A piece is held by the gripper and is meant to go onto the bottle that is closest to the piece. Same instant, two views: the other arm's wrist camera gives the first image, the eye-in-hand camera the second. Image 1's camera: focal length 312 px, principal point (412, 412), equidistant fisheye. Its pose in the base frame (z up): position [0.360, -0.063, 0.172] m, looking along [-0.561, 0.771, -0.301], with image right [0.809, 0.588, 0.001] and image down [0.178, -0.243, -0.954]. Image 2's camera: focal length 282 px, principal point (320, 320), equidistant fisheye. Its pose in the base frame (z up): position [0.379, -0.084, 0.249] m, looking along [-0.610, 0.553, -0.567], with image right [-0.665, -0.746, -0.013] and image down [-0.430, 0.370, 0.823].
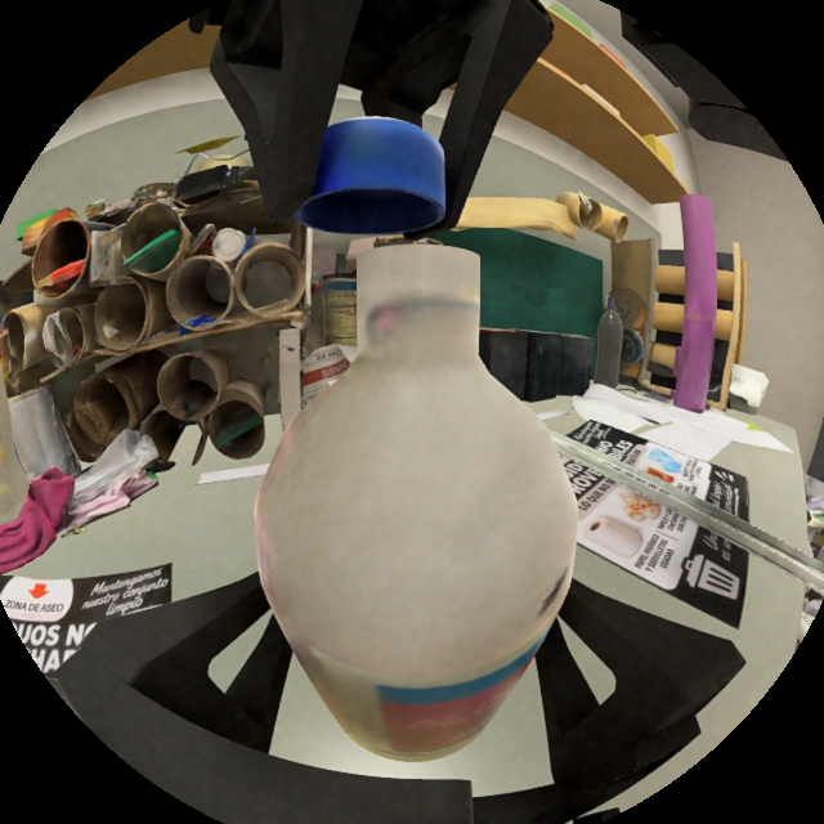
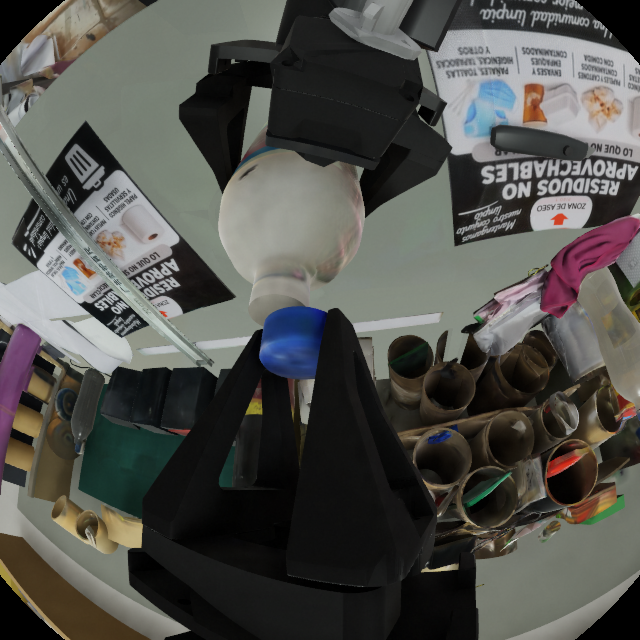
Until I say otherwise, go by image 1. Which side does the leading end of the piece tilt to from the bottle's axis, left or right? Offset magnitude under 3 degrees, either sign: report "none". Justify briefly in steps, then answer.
Leading end at (369, 215)
10 mm back along its center line: (370, 171)
If it were straight, that would be at (370, 171)
The difference has a component of 0.4 px right
At about 5.16 px/mm, that's 0.4 / 5.16 = 0.1 mm
Its rear end leans asin(0.1 / 10) = 1° that way, so its leading end points left
Answer: none

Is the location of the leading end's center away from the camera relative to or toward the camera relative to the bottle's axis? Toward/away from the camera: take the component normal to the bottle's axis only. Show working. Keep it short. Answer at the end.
Image 1: leading end at (369, 215), bottle at (418, 257)
Image 2: leading end at (301, 328), bottle at (278, 313)
Let g be the gap along the axis, d the offset away from image 1's camera, and s the offset to the right in image 1
s ≈ -9.5 mm
In image 1 it looks 8.5 mm out along the axis: 0.98 g - 0.19 d - 0.01 s = 8.5
In image 2 it looks 4.5 mm out along the axis: 0.82 g + 0.58 d + 0.02 s = 4.5
Solving: g = 8.0 mm, d = -3.2 mm
Answer: toward

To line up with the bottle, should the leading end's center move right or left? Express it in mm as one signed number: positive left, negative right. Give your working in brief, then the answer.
Leading end at (369, 215), bottle at (418, 257)
Gap along the axis ≈ 8.0 mm
Pushed straight on, it lands at (368, 254)
Its miss has a component of 49.5 px left
Scale that way ≈ 5.24 px/mm
Offset = 49.5 / 5.24 = 9.4 mm
Answer: -9.4
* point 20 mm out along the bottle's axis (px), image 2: (273, 359)
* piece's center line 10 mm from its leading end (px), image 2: (300, 352)
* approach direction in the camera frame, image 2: [0.01, -0.82, 0.57]
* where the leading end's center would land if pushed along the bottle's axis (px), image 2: (302, 311)

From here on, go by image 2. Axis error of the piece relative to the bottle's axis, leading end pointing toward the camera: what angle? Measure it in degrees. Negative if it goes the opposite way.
1
